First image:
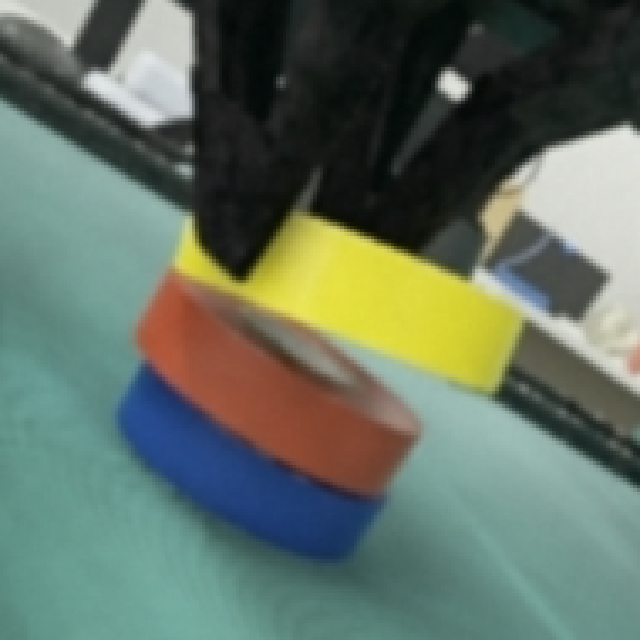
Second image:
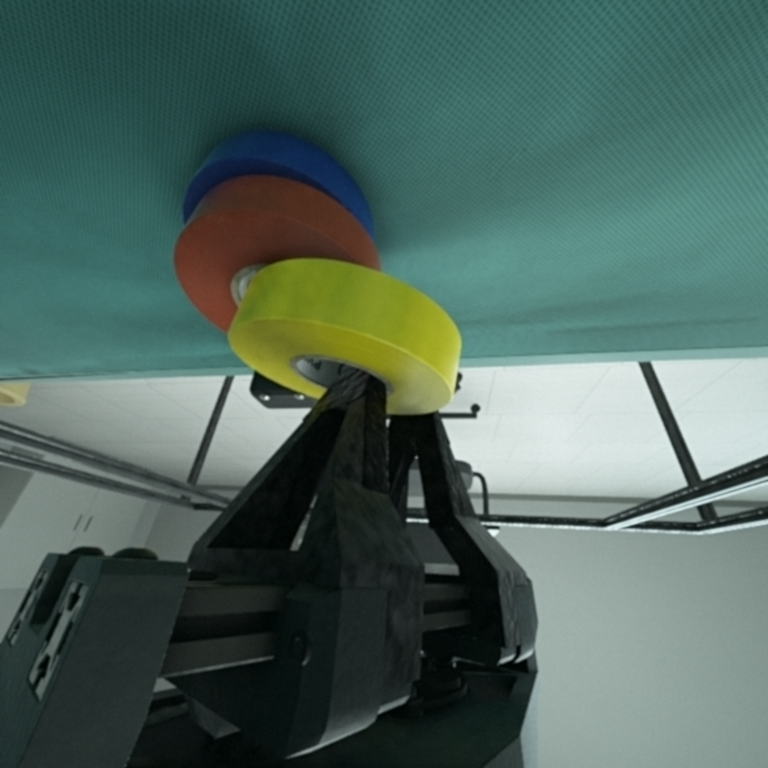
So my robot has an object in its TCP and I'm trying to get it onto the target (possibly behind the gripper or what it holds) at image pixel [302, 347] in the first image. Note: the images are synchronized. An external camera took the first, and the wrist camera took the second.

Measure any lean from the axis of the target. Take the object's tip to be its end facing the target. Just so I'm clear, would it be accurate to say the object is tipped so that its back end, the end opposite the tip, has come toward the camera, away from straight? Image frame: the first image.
No

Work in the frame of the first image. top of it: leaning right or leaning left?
left

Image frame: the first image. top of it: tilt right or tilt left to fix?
right

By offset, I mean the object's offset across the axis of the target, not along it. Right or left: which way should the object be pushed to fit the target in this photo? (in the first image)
It should be pushed to the left.

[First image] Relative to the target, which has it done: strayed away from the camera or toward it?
toward

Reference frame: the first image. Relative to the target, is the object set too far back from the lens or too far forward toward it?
Too far forward toward the lens, 29.2 mm.
